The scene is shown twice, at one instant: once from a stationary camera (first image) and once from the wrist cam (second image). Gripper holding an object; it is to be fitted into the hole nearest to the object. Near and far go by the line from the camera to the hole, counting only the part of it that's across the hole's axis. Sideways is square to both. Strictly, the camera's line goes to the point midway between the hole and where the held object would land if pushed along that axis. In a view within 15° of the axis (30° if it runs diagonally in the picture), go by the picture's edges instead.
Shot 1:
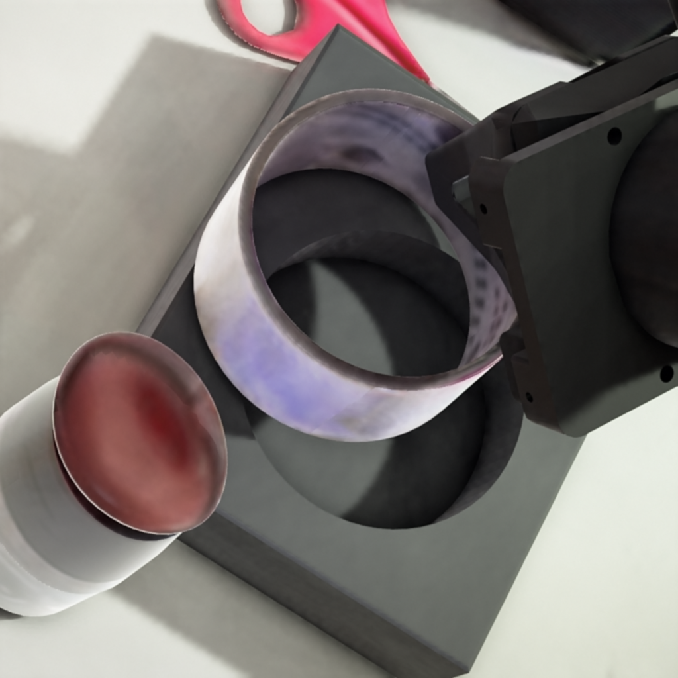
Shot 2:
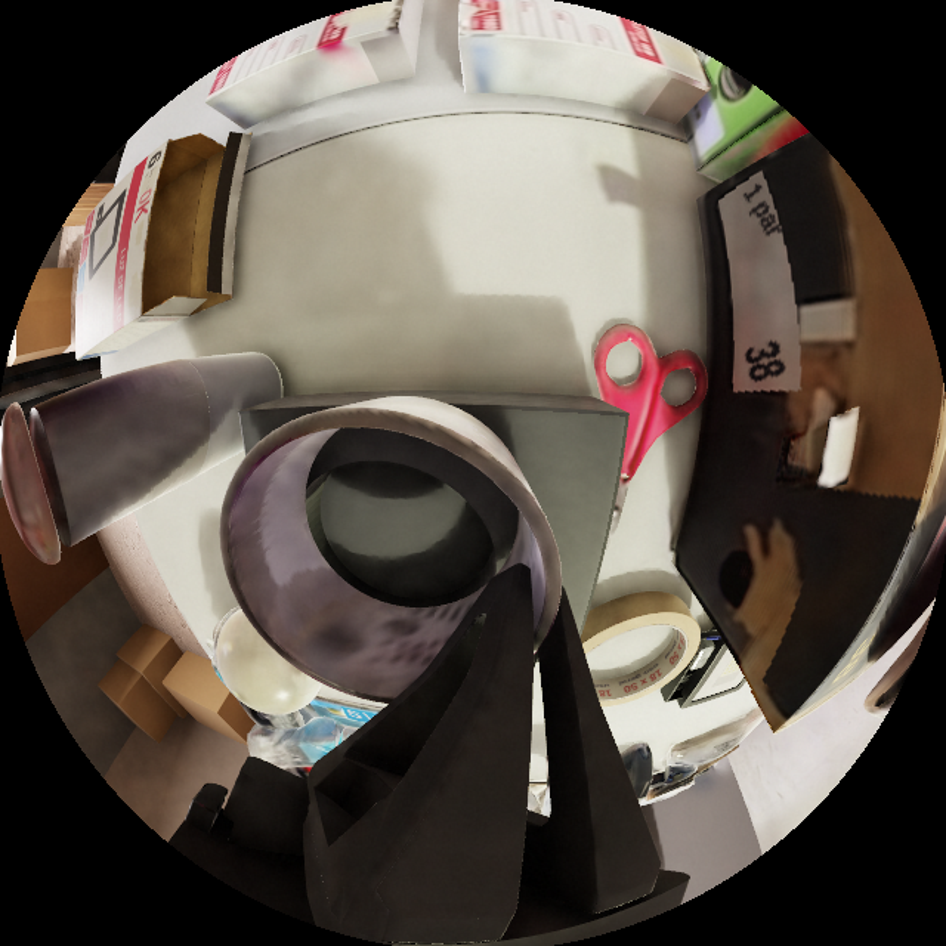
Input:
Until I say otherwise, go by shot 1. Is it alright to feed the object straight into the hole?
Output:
No. Swing the object's back end 2° to the right and 5° toward the bottom of the picture, pivoting on its leading end. Move the object 14.3 mm to the right and 19.5 mm toward the bottom of the picture. Then push it straight in.
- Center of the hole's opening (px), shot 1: (385, 377)
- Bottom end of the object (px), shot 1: (340, 296)
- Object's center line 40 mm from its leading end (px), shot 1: (391, 240)
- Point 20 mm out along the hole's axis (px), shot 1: (413, 359)
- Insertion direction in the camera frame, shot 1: [-0.35, 0.24, 0.90]
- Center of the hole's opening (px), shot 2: (387, 563)
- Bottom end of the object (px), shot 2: (406, 519)
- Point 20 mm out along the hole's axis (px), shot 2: (371, 598)
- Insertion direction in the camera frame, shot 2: [0.05, -0.35, 0.94]
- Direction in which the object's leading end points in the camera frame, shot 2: [-0.01, -0.28, 0.96]
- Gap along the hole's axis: 4.5 mm
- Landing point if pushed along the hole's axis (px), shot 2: (409, 513)
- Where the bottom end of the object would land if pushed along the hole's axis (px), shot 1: (334, 301)
